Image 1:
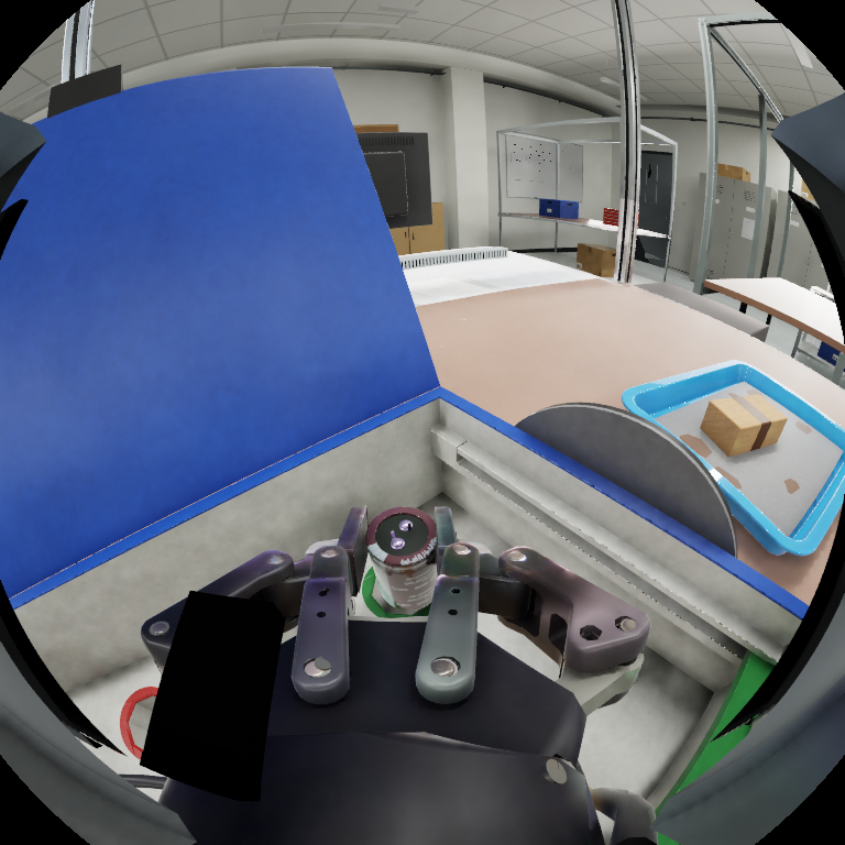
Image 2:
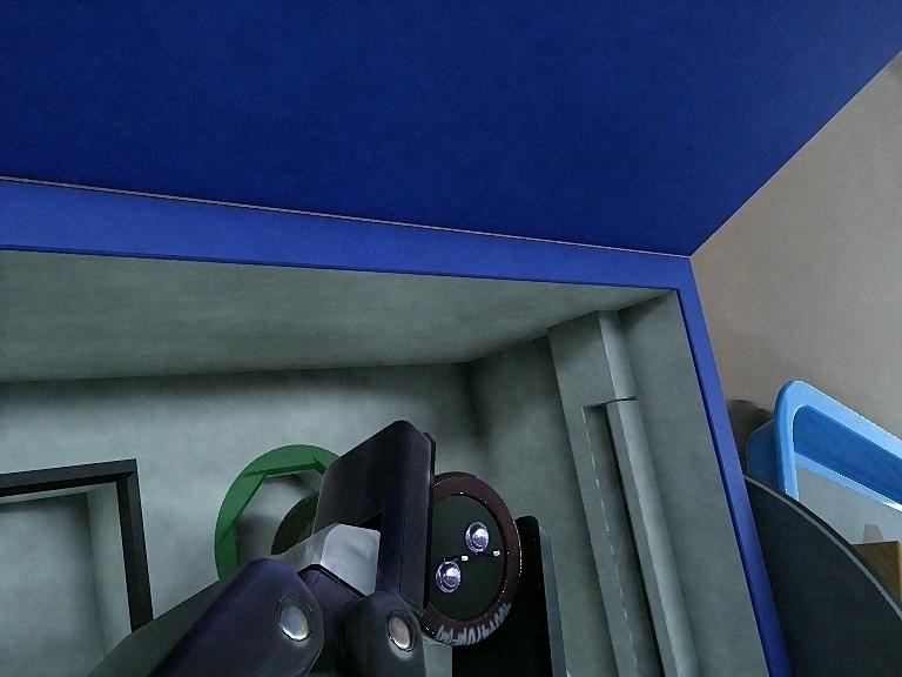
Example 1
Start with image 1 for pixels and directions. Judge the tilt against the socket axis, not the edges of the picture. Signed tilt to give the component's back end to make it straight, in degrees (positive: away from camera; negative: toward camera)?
+2°
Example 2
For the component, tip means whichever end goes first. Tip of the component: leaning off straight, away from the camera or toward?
Away
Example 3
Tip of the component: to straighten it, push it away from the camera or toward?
Toward
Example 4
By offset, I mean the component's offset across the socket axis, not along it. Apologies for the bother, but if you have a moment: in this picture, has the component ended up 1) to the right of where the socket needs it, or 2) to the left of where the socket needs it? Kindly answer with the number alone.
1
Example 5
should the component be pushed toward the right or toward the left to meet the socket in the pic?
toward the left
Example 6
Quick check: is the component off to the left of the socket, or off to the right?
It's off to the right.
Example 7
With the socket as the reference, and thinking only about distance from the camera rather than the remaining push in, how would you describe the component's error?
Closer to the camera than the target
